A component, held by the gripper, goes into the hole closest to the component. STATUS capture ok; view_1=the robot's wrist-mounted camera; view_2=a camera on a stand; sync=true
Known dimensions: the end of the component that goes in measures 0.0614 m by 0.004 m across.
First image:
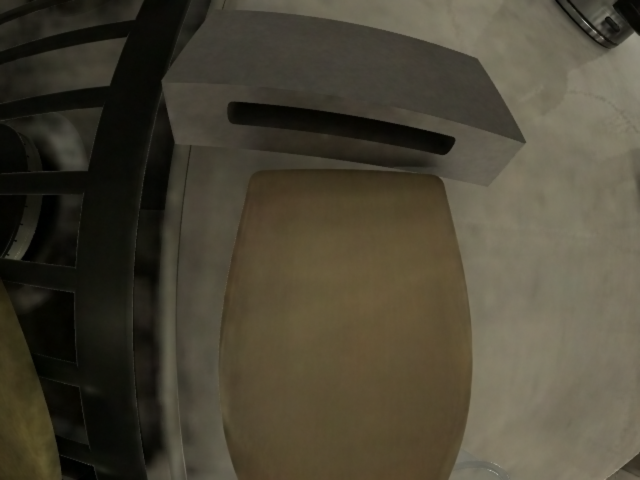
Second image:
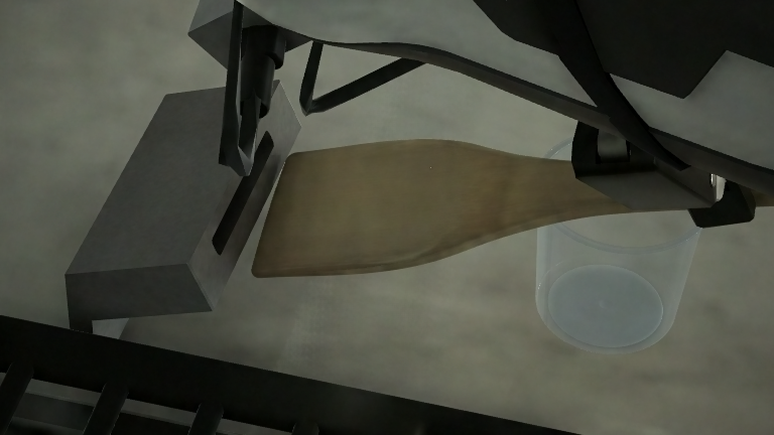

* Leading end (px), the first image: [347, 170]
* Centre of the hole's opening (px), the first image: [346, 126]
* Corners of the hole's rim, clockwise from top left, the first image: [226, 100], [458, 138], [446, 156], [227, 123]
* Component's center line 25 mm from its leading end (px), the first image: [348, 243]
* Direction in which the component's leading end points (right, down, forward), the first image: [0.04, -0.88, 0.47]
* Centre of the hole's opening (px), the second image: [243, 191]
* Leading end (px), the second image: [267, 215]
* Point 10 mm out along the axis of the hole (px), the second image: [267, 188]
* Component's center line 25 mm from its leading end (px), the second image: [326, 210]
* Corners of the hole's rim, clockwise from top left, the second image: [267, 128], [274, 144], [219, 257], [210, 241]
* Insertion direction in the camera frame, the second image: [-0.90, 0.09, 0.43]
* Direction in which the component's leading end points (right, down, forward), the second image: [-0.90, 0.07, 0.43]
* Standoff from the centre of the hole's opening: 2.4 mm
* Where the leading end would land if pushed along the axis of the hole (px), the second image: [262, 215]
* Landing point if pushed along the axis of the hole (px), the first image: [347, 164]
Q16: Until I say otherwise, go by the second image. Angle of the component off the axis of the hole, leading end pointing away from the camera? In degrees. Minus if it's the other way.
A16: -0.2
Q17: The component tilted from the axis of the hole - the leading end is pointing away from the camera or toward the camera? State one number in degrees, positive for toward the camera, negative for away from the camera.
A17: 0.2
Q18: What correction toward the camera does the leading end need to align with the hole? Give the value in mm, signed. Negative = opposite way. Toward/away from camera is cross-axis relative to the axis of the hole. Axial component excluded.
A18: 12.5
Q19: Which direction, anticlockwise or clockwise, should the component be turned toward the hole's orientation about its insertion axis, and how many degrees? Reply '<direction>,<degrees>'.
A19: clockwise,10.7
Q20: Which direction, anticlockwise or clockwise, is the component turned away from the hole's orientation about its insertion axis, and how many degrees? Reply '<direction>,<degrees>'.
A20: anticlockwise,10.7
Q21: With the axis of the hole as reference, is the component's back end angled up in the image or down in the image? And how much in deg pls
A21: 1.1° down
